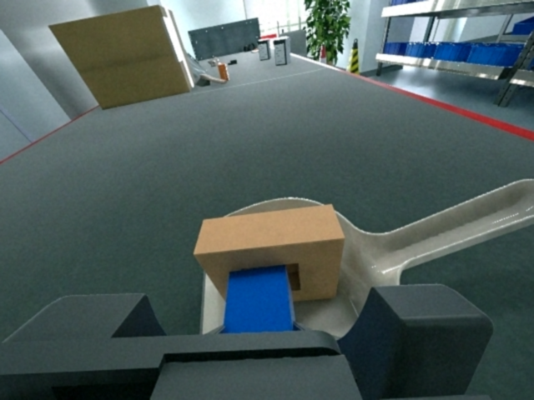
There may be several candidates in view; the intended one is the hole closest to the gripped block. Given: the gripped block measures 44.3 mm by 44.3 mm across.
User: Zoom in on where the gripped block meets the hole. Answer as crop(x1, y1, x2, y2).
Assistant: crop(190, 240, 330, 380)
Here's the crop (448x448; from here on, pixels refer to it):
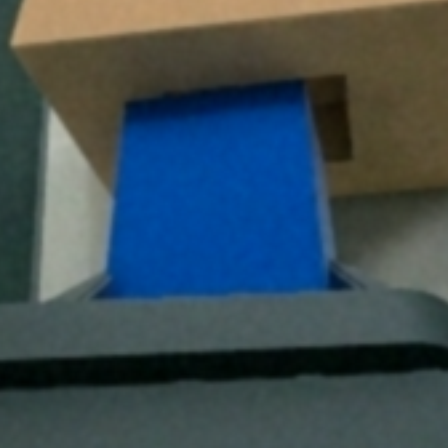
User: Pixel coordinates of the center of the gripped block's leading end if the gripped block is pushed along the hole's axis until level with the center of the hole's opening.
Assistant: (230, 130)
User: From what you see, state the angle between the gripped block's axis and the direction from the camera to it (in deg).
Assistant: 62.5
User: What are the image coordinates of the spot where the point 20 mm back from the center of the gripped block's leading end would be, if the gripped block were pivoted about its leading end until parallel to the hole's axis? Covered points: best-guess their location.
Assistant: (231, 213)
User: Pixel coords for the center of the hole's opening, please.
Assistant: (264, 129)
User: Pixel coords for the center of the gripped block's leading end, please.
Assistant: (230, 133)
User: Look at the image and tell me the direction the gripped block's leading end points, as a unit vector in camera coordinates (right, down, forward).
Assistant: [-0.03, -0.65, 0.76]
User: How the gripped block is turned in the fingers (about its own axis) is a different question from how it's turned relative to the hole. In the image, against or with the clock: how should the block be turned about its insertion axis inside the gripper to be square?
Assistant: with the clock
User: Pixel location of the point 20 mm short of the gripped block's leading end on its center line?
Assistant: (232, 213)
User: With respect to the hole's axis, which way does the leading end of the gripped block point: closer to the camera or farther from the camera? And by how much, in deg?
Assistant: 0.3° farther
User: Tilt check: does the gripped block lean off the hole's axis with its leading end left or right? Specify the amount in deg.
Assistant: 0.6° left
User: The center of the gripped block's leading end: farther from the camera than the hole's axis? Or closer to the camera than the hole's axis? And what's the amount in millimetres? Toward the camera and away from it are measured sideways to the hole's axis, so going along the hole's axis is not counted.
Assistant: 0 mm
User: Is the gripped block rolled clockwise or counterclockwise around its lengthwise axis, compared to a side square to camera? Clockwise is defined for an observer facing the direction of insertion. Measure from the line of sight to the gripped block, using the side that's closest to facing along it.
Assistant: Counterclockwise
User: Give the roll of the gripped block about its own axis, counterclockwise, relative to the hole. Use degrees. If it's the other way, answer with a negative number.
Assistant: 2.4
